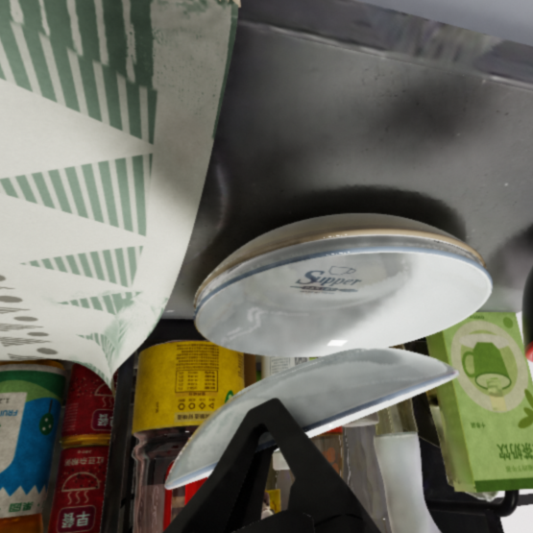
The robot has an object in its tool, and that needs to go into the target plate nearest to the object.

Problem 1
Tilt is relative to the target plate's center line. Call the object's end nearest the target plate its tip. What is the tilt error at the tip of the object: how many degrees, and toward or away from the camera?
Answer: 4° toward the camera
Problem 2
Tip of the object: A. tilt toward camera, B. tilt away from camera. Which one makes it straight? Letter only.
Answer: B
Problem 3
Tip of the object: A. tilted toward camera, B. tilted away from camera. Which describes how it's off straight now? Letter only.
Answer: A
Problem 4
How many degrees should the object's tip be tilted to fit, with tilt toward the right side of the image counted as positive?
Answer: 15°
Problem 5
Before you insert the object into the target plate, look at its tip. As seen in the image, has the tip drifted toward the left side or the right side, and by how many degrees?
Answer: The left side, 15 degrees
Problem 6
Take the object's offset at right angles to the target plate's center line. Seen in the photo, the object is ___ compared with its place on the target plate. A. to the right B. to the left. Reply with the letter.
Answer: B
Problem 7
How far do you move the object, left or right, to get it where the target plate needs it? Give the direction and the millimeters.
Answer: 30.4 mm right
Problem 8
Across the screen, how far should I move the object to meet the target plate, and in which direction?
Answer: 30.4 mm to the right
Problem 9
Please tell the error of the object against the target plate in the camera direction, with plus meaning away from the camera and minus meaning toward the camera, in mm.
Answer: -23.3 mm
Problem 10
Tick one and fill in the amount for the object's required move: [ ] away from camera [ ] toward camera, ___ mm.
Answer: Away from camera, 23.3 mm
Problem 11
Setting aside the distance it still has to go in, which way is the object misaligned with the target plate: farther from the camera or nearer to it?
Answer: Nearer
